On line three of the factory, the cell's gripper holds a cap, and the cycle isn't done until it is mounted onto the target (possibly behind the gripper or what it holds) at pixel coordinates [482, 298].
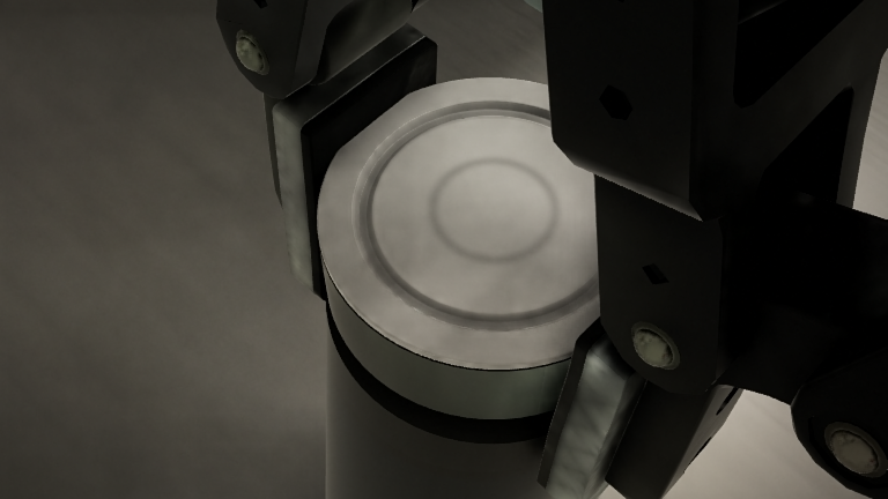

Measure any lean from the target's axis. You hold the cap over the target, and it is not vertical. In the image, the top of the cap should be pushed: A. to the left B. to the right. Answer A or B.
B
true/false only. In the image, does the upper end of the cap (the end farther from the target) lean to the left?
true
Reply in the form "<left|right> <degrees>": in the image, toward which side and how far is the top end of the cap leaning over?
left 5
